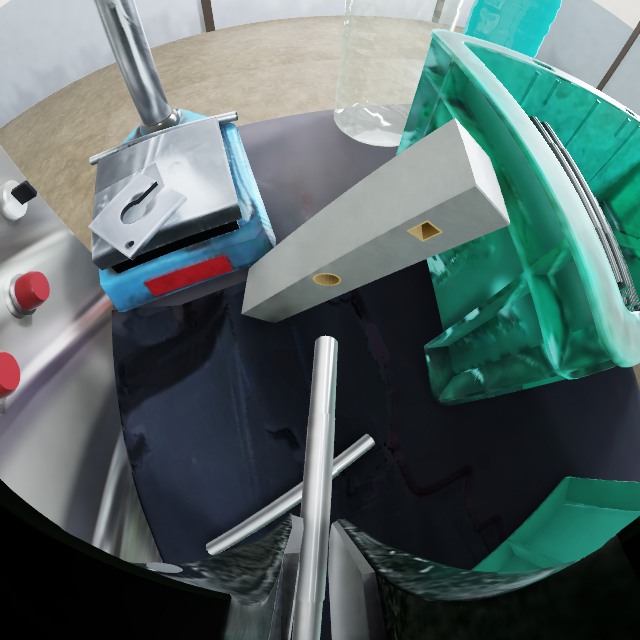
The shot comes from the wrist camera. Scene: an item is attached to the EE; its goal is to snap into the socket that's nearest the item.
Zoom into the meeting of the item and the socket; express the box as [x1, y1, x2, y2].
[220, 190, 440, 410]
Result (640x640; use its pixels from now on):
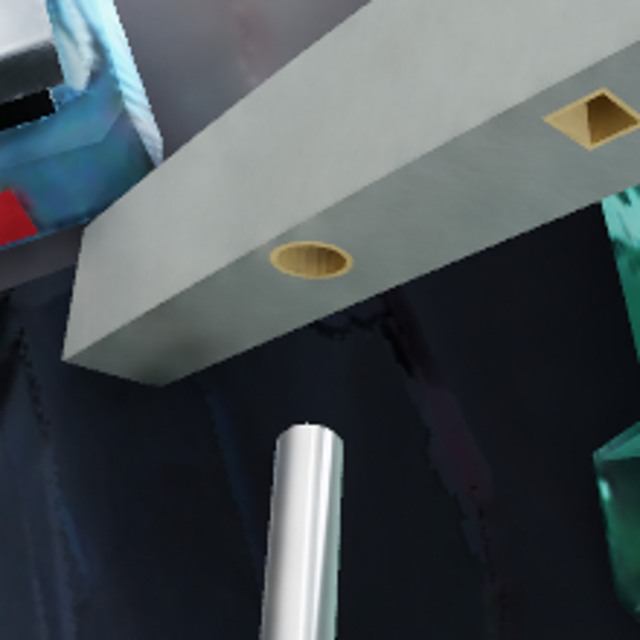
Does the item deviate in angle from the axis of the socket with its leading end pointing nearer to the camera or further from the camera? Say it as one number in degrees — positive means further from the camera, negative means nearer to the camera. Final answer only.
18
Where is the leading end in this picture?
(309,439)
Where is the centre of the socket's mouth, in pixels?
(311,260)
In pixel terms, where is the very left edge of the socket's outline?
(276,258)
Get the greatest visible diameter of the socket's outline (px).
69 px
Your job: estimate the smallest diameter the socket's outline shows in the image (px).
30 px
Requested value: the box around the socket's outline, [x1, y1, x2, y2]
[277, 245, 345, 275]
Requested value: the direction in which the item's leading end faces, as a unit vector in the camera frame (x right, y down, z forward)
[0.06, -0.81, 0.59]
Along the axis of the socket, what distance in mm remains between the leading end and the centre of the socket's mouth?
30.9 mm
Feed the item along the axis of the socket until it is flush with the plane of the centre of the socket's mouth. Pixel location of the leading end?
(322,255)
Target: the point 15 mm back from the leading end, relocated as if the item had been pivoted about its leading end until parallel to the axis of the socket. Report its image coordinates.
(303,537)
